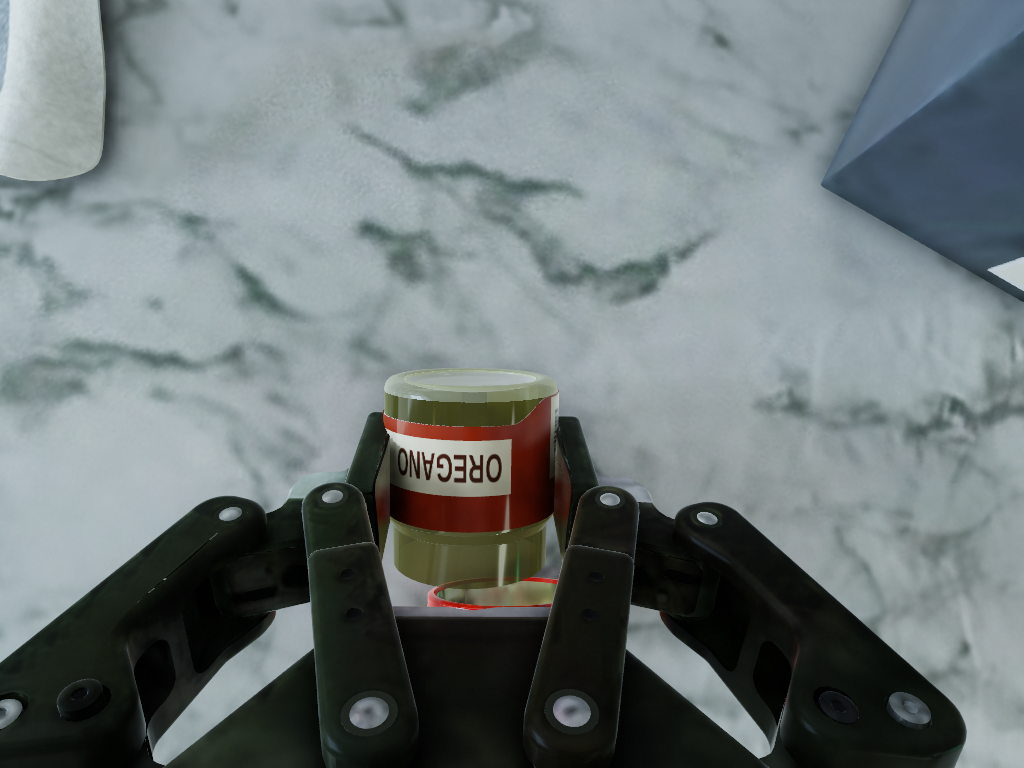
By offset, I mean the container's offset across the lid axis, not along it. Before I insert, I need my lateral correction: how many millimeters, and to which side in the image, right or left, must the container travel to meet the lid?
10.2 mm, right
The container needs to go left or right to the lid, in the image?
Right
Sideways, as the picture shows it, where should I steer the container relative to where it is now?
Further right
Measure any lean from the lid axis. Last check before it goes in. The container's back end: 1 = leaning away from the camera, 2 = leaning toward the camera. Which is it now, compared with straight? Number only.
2
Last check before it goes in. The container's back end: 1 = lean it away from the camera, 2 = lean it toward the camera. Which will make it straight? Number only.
1
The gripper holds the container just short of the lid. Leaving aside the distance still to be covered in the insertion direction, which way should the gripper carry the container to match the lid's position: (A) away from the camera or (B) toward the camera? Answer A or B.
A
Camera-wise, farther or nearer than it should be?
Nearer
